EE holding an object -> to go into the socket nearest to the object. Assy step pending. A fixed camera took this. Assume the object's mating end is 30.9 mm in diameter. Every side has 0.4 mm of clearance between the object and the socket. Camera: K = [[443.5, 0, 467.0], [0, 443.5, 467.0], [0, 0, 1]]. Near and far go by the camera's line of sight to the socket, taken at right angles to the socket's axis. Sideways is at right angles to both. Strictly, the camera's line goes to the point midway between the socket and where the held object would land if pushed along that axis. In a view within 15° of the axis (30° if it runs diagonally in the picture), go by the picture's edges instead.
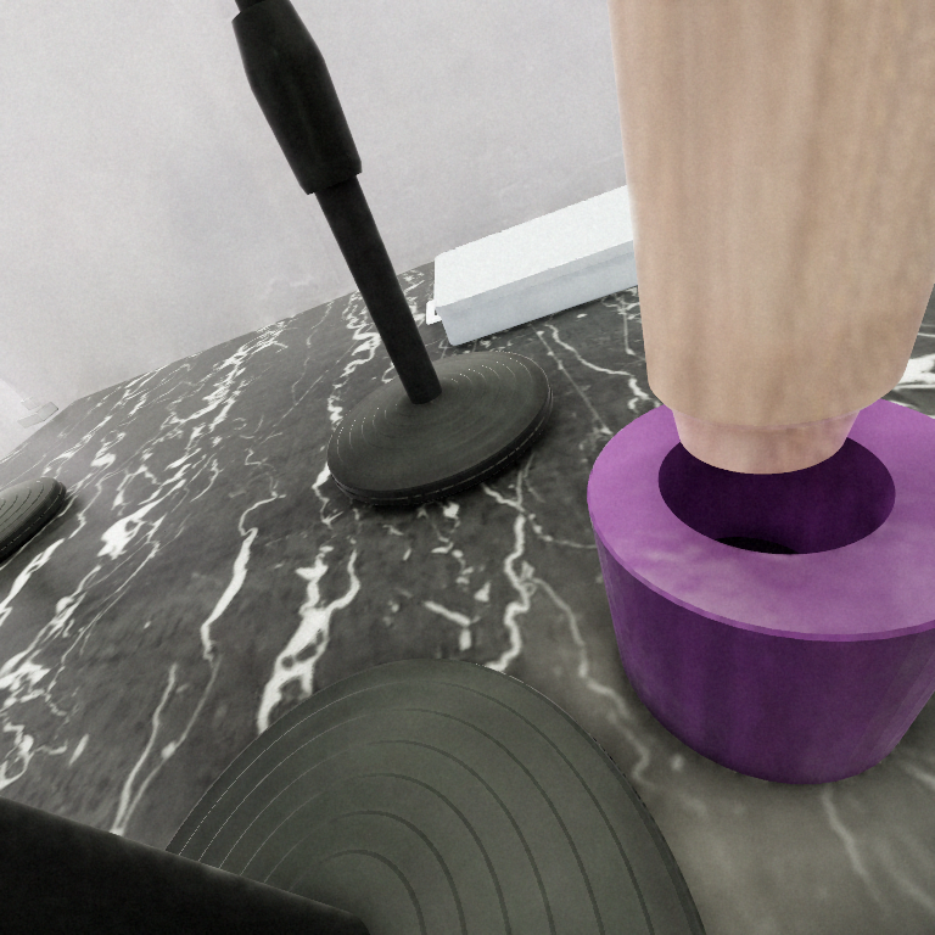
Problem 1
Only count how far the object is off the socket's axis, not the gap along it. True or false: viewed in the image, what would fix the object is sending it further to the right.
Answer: True

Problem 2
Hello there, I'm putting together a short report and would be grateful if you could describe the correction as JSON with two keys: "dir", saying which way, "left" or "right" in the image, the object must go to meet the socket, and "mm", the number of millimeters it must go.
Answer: {"dir": "right", "mm": 1.7}

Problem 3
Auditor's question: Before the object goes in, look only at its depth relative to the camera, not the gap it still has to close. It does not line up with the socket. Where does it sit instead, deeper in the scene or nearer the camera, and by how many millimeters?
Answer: Deeper in the scene, 2.1 mm

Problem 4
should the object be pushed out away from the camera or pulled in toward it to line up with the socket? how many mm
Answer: pulled in toward the camera, 2.1 mm
